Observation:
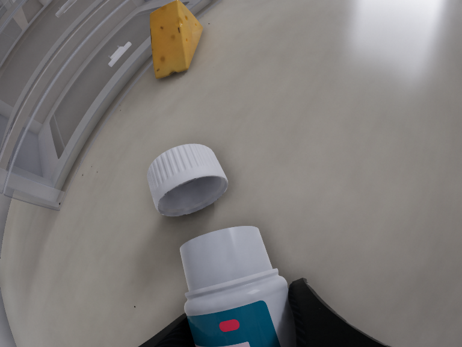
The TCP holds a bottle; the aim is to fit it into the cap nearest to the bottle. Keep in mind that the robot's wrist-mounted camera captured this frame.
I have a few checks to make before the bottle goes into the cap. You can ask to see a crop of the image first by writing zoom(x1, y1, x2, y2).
zoom(60, 67, 340, 347)
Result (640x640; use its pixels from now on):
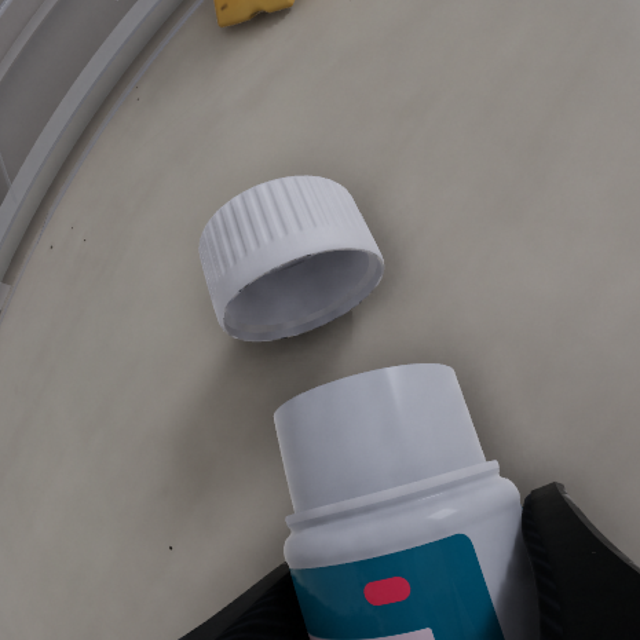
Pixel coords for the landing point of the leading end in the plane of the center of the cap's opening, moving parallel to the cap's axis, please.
[310, 276]
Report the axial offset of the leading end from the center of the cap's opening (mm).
24.7 mm
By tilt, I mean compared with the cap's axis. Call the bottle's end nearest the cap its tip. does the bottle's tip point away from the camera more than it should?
yes
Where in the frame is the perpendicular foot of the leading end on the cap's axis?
[354, 414]
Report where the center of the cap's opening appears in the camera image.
[304, 300]
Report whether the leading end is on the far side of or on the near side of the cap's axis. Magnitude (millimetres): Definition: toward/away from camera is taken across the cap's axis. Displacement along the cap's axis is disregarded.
near side, 8.7 mm
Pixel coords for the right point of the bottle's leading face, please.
[454, 375]
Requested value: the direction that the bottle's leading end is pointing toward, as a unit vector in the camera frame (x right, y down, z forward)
[-0.27, -0.80, 0.53]
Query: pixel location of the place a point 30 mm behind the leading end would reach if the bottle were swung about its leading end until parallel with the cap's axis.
[446, 563]
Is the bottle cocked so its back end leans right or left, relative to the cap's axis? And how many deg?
left, 9°
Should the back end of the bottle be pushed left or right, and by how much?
Right, 9°
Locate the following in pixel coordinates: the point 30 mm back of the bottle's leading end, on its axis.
[418, 577]
